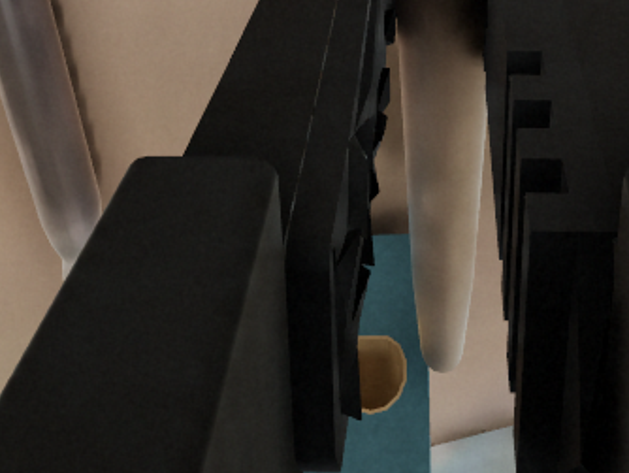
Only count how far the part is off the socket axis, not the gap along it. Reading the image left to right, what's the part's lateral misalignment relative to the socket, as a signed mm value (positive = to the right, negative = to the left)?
+9.7 mm
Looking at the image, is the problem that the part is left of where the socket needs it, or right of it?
It's right of it.
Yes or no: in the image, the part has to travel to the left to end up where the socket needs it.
Yes
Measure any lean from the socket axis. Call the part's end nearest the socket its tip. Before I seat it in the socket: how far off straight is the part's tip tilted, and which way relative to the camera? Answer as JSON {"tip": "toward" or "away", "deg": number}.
{"tip": "away", "deg": 5}
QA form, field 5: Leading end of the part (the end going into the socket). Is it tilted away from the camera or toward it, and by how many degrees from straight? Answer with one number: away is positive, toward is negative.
5°
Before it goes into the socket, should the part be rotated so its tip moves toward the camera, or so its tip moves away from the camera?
It should be rotated so its tip moves toward the camera.
